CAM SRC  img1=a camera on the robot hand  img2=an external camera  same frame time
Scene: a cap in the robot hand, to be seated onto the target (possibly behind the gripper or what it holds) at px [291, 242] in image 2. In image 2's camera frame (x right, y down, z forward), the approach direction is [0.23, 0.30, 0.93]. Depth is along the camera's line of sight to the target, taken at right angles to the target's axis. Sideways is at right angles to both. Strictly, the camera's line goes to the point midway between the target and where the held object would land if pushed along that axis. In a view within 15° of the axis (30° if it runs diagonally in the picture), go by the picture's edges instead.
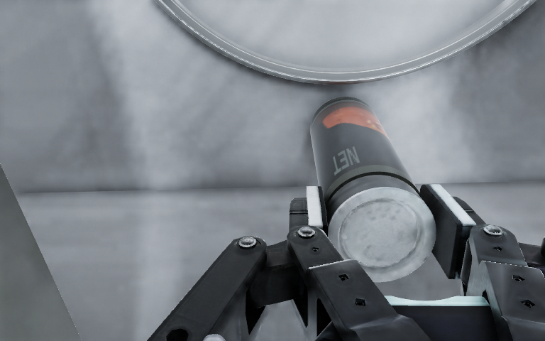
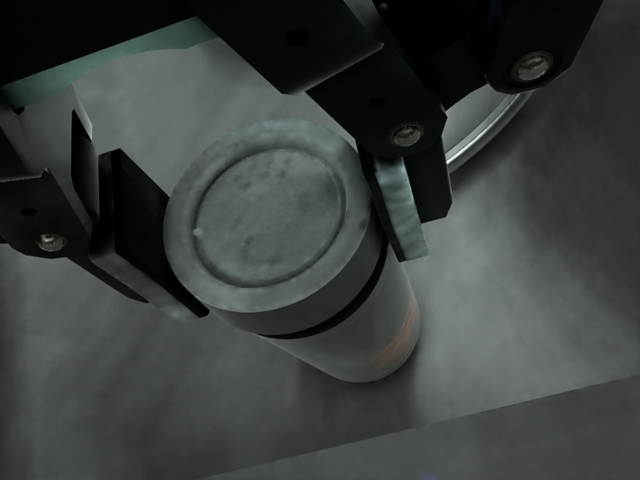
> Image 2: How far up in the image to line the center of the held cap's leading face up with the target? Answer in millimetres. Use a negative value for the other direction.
0.6
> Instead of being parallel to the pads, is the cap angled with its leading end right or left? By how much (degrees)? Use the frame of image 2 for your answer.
0°
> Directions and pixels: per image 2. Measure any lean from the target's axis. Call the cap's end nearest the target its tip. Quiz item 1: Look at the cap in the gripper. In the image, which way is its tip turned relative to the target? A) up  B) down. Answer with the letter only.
B
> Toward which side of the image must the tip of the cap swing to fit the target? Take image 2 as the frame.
Left
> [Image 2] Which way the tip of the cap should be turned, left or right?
It should be turned to the left.
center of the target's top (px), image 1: (372, 213)
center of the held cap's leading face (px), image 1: (373, 221)
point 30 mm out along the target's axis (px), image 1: (389, 265)
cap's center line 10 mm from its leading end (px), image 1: (379, 233)
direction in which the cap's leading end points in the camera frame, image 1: [0.04, -0.36, 0.93]
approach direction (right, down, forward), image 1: [0.03, -0.51, 0.86]
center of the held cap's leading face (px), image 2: (283, 238)
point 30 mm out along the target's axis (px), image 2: (241, 188)
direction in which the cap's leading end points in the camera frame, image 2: [0.26, 0.45, 0.86]
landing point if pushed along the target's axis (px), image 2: (289, 245)
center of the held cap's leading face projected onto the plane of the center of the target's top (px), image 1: (371, 214)
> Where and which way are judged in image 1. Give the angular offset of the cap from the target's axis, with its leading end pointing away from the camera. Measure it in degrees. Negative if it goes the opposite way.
9
